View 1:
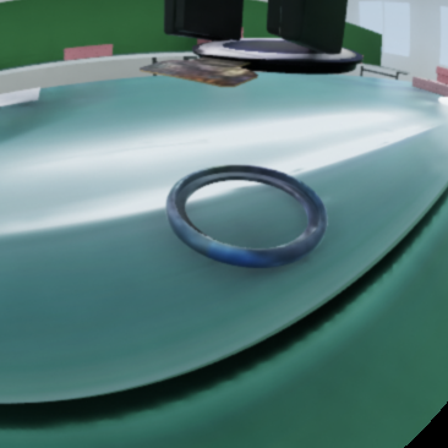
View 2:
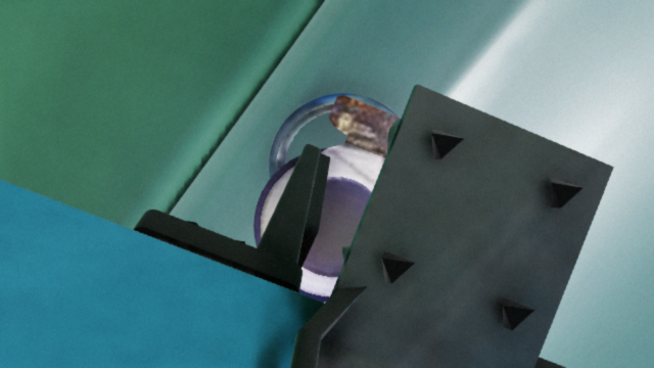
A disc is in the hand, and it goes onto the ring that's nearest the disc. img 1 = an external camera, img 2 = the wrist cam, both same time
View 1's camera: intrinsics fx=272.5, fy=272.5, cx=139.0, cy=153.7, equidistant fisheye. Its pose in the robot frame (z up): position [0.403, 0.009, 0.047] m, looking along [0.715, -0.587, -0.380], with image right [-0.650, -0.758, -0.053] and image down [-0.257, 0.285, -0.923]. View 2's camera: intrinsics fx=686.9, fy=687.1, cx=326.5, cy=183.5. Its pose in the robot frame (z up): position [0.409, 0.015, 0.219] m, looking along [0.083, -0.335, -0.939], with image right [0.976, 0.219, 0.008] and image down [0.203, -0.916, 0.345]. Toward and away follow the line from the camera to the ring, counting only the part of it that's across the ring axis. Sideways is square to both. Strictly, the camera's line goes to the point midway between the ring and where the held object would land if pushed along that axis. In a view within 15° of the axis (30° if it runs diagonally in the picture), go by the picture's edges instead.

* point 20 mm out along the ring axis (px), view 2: (345, 190)
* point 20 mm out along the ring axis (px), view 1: (257, 132)
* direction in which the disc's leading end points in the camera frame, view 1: [0.14, 0.87, 0.47]
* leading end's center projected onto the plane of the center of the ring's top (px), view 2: (339, 157)

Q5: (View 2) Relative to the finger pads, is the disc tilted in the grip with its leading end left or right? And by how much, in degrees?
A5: 0.0°
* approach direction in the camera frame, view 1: [0.05, 0.92, 0.38]

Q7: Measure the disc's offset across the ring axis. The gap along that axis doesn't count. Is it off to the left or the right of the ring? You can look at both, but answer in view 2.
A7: left

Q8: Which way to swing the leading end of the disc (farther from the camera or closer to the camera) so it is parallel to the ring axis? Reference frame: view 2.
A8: closer

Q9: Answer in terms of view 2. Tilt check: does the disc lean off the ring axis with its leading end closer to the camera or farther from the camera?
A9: farther
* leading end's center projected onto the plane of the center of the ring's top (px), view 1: (249, 205)

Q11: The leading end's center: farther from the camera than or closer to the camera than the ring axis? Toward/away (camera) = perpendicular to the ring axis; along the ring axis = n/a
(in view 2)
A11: closer

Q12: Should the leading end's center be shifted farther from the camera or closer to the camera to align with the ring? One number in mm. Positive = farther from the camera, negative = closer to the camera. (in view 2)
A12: +4.1
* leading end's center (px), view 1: (263, 59)

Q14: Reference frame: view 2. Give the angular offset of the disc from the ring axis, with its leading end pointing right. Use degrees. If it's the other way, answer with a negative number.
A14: -1.2
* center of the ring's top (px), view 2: (343, 169)
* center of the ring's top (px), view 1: (249, 197)
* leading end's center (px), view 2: (343, 202)
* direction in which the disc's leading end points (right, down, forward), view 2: [-0.02, -0.22, 0.98]
